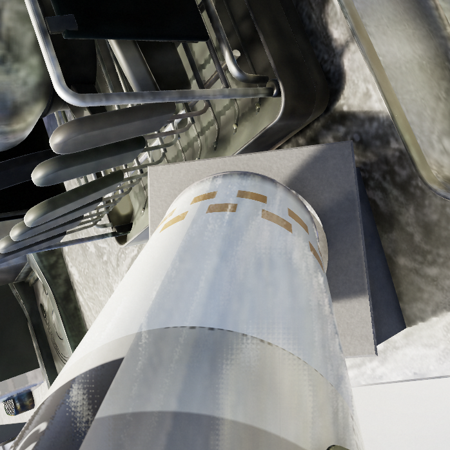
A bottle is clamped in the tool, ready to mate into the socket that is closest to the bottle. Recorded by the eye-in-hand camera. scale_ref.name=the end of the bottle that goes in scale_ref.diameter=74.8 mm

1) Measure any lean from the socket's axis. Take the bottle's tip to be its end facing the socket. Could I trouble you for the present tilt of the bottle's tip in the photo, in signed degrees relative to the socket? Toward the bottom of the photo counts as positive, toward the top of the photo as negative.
-30°
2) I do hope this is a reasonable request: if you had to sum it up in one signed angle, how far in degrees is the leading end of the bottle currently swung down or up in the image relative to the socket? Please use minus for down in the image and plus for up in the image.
+30°
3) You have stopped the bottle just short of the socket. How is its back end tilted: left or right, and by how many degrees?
Right, 7°
